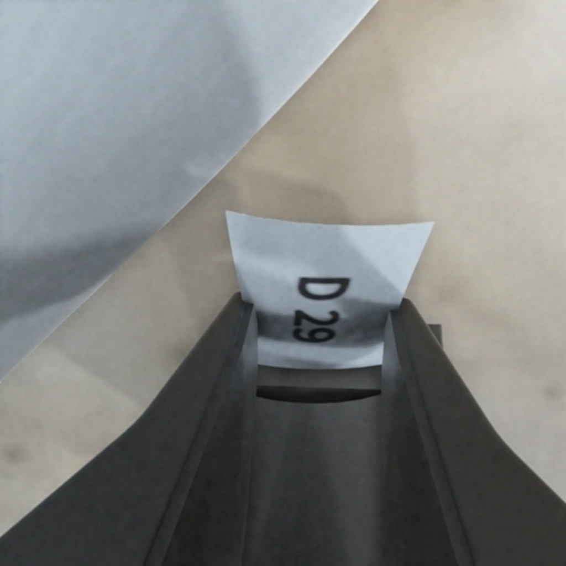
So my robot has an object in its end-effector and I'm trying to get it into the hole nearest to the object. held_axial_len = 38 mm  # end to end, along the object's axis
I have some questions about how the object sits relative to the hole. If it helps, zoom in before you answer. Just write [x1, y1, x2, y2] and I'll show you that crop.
[180, 170, 470, 460]
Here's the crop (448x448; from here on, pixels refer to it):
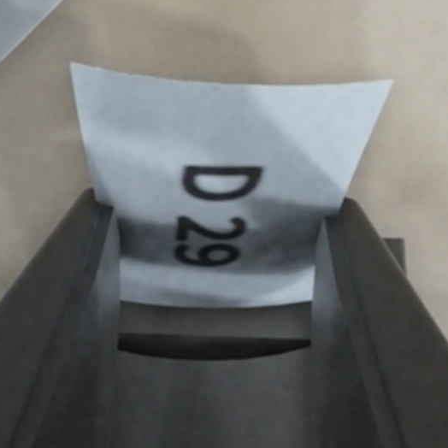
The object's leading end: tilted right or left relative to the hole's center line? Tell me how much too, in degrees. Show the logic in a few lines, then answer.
Leading end at [211, 304]
30 mm back along its center line: [229, 143]
If it were straight, that would be at [195, 137]
The difference has a component of 33.7 px right
At about 15.11 px/mm, that's 33.7 / 15.11 = 2.2 mm
Its rear end leans asin(2.2 / 30) = 4° that way, so its leading end points left
Answer: left, 4 degrees
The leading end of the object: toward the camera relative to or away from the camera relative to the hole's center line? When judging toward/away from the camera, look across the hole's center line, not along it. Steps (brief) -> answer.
Leading end at [211, 304], hole at [207, 348]
Gap along the axis ≈ 1.7 mm
Pushed straight in, it lands at [212, 311]
Its miss has a component of 36.1 px away from the camera
Scale that way ≈ 10.27 px/mm
Offset = 36.1 / 10.27 = 3.5 mm
Answer: away
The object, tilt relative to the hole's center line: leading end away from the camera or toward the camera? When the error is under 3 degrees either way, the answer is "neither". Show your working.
If it were straight, the object would be seen about 22° from end-on
It's seen about 21° from end-on
Its rear end leans 22 - 21 = 1° toward the camera, so its leading end points away from the camera
Answer: neither
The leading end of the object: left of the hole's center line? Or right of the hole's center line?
right
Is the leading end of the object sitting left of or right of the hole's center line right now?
right
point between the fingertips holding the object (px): [226, 259]
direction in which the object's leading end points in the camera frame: [0.01, 0.47, 0.88]
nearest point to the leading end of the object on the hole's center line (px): [206, 341]
